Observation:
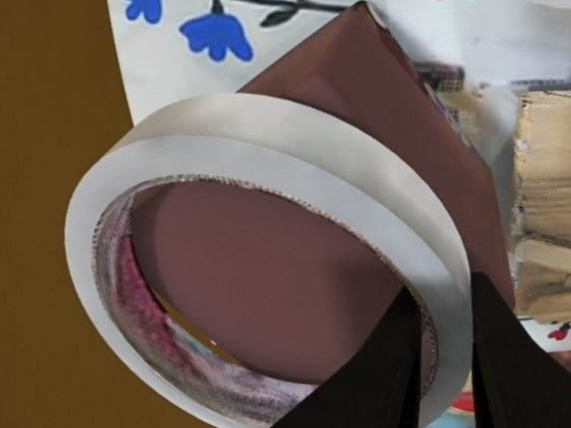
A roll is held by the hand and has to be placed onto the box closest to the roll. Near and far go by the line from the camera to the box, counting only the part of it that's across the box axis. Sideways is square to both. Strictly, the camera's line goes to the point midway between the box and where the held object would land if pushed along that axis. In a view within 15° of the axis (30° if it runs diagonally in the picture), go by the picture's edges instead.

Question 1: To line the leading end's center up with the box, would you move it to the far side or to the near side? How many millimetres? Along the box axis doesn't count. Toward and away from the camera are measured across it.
far side, 1 mm
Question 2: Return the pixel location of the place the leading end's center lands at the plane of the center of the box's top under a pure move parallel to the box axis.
(275, 278)
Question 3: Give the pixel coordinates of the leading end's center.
(273, 285)
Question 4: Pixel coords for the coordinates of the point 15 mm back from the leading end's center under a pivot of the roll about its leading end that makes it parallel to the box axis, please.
(257, 331)
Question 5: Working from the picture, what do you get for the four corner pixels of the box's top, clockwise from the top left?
(99, 242), (316, 76), (518, 313), (290, 403)
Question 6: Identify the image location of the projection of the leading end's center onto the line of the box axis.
(293, 294)
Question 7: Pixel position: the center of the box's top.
(295, 287)
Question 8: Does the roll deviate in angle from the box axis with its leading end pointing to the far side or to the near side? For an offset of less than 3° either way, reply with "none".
none
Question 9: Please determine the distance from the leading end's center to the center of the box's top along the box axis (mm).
2 mm
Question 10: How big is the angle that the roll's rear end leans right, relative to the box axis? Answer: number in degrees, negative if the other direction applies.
-1
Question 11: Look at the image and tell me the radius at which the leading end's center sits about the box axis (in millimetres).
5 mm
